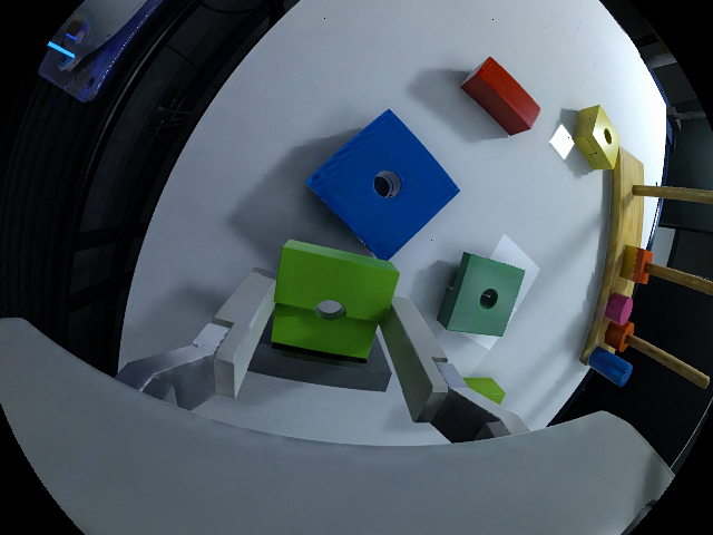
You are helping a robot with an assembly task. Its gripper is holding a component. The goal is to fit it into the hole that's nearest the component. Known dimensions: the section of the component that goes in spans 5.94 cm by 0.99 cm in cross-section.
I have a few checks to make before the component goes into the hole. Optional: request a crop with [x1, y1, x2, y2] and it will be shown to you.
[240, 210, 440, 410]
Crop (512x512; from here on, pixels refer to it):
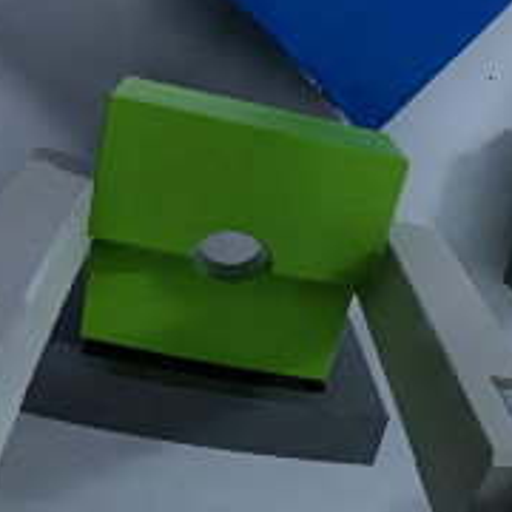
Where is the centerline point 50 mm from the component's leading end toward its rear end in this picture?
[249, 155]
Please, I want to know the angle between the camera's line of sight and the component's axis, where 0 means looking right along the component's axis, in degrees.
57°
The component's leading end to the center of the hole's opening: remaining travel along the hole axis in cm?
0.4 cm
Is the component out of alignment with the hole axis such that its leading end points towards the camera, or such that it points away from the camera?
away
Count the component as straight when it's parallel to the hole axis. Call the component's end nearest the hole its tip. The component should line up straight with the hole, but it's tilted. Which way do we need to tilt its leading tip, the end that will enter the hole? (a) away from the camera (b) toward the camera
b
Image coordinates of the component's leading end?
[204, 350]
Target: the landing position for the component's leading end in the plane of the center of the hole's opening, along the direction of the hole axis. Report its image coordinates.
[201, 364]
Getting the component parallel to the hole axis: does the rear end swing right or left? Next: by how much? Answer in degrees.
left, 1°
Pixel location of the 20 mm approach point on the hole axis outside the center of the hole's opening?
[217, 292]
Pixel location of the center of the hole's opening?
[203, 365]
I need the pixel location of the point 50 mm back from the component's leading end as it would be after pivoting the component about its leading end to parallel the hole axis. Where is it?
[244, 150]
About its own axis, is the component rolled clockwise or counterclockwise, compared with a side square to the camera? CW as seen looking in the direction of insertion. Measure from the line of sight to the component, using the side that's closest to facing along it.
counterclockwise
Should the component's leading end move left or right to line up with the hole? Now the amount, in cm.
0.0 cm
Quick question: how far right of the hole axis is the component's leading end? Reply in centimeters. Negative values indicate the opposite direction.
0.0
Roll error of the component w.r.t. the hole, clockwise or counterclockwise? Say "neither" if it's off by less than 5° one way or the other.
neither
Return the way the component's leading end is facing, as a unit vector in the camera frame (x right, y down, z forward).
[-0.24, 0.94, 0.25]
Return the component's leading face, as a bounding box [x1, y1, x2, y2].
[79, 315, 326, 381]
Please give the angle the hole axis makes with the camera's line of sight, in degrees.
59°
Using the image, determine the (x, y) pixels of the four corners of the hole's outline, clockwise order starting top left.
[85, 332], [320, 371], [326, 393], [77, 353]
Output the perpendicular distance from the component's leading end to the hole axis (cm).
0.0 cm
